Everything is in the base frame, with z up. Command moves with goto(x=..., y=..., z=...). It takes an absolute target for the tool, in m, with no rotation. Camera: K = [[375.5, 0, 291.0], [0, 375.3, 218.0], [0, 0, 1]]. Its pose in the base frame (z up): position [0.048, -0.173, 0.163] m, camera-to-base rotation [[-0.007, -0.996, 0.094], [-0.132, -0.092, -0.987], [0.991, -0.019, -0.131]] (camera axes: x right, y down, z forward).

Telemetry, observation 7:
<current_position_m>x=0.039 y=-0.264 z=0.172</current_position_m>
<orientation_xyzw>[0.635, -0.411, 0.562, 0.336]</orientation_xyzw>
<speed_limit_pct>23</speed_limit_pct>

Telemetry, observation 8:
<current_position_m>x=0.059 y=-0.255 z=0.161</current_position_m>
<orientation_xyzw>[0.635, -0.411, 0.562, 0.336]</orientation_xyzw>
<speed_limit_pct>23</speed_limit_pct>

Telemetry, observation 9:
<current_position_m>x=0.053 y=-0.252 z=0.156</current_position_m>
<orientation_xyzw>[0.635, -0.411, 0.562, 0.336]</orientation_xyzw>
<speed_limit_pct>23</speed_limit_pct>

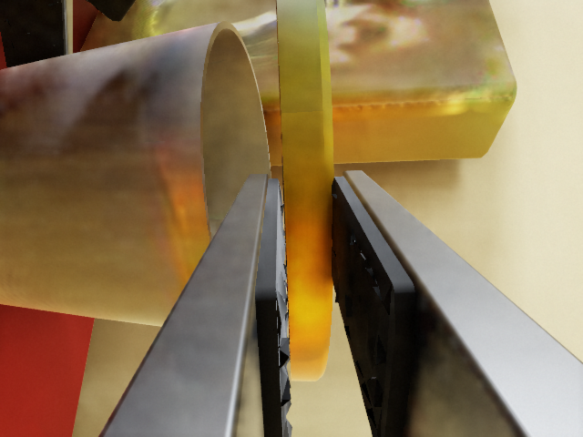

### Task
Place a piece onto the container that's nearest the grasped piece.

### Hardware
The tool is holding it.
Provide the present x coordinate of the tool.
0.053 m
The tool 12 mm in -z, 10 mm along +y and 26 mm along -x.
goto(x=0.027, y=-0.242, z=0.144)
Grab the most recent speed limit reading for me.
23%
